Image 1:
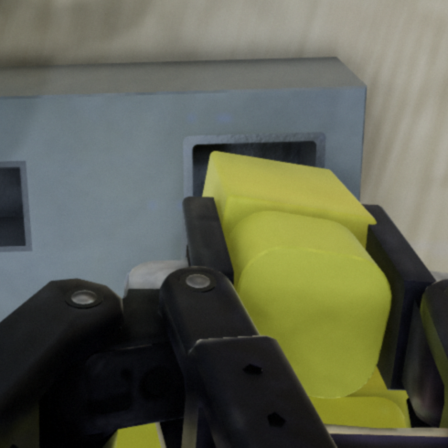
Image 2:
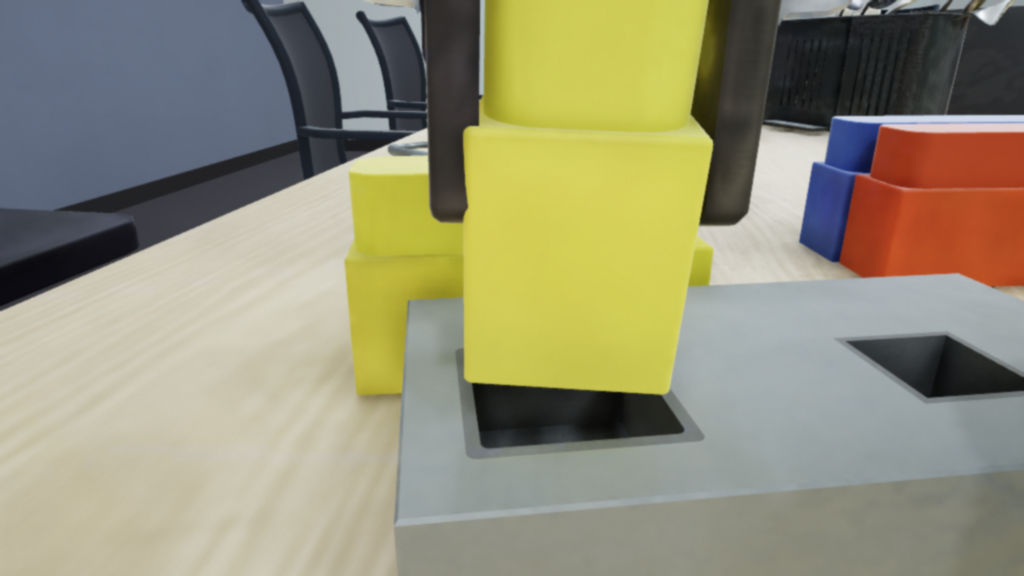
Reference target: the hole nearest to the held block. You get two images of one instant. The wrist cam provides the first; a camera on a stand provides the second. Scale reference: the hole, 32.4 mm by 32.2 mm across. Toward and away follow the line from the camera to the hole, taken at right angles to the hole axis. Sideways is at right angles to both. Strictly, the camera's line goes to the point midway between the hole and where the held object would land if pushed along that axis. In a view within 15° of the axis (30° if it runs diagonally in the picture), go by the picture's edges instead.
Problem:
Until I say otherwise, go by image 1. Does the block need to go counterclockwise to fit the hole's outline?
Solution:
Yes

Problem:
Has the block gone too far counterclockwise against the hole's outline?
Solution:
No

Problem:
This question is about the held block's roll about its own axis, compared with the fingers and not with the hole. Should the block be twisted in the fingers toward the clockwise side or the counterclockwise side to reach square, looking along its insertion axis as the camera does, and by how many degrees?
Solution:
the counterclockwise side, 7 degrees

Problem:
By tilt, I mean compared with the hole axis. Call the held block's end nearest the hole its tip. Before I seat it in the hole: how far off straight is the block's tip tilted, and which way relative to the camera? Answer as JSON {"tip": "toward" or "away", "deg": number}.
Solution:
{"tip": "away", "deg": 7}

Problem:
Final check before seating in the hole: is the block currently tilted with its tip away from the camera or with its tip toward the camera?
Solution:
It is tilted with its tip 7° away from the camera.

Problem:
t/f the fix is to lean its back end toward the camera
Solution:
false
